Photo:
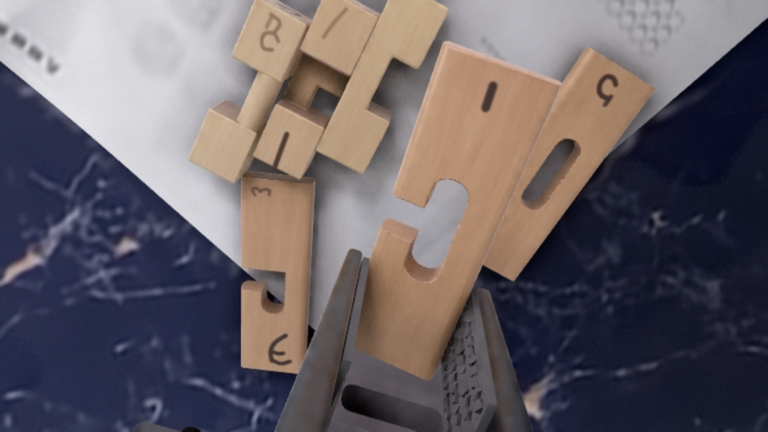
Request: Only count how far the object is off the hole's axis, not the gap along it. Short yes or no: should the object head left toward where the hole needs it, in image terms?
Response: No
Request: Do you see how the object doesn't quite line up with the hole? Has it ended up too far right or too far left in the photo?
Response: It's ended up too far left.
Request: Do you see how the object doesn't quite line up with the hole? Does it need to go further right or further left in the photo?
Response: It needs to go further right.
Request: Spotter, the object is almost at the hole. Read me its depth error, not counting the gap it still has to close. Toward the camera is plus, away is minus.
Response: -2 mm
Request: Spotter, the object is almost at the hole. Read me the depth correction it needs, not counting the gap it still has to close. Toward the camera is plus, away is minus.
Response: +2 mm
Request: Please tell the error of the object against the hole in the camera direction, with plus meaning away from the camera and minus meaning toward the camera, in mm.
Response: +2 mm
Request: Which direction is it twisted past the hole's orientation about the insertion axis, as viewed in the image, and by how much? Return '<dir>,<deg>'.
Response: clockwise,12
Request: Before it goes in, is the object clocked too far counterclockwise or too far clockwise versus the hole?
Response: clockwise
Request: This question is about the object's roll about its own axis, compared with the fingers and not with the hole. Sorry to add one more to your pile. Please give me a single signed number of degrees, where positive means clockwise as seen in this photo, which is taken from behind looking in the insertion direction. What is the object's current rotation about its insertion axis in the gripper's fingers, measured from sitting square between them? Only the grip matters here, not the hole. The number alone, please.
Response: 12
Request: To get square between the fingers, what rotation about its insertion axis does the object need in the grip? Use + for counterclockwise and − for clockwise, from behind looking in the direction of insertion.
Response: 12°
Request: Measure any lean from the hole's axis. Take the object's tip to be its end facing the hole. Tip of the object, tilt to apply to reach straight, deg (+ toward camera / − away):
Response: 4°
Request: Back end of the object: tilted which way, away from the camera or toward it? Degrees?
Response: Toward the camera, 4°
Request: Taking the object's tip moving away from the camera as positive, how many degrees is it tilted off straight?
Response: 4°
